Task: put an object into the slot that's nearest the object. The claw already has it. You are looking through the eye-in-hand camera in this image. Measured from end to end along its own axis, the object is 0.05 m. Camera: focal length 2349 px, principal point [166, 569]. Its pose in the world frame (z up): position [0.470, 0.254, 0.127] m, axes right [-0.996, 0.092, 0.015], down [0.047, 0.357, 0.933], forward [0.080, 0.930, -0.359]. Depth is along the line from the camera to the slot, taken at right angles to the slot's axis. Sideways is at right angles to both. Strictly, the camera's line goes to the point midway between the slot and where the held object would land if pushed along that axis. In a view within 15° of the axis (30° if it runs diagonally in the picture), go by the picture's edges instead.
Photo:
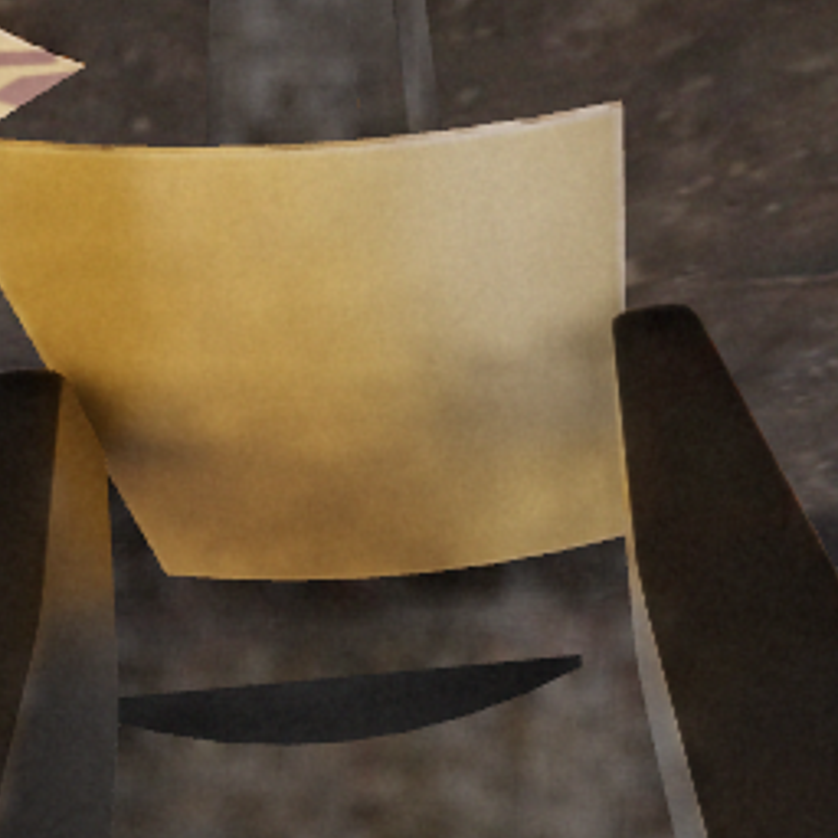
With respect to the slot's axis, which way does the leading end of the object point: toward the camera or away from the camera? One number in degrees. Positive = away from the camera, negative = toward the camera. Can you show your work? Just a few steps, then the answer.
Leading end at [396, 566]
50 mm back along its center line: [204, 109]
If it were straight, that would be at [210, 135]
The difference has a component of 26.7 px away from the camera
At about 20.88 px/mm, that's 26.7 / 20.88 = 1.3 mm
Its rear end leans asin(1.3 / 50) = 1° that way, so its leading end points toward the camera
=> -1

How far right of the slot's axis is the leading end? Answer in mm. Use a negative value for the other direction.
7.5

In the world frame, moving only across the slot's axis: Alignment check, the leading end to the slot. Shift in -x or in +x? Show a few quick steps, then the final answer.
Move right ≈ -7.5 mm, along [-0.91, -0.14, -0.39]
Move away from the camera ≈ -4.0 mm, along [0.38, 0.06, -0.92]
x: -7.5 × -0.91 + -4.0 × 0.38 = 5.3 mm
=> +x

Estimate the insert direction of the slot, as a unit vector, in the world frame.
[-0.15, 0.99, 0.00]

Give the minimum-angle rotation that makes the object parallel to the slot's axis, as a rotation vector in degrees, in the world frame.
[-1, 0, 0]

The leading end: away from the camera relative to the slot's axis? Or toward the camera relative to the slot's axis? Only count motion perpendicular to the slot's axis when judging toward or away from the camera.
away

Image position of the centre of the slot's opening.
[330, 710]

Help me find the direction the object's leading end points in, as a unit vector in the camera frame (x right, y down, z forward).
[0.24, 0.37, 0.90]

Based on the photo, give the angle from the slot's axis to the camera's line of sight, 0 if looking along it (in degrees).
20°

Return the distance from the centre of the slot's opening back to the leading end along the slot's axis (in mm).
6.2 mm

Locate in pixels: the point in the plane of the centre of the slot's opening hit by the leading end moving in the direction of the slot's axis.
[411, 601]
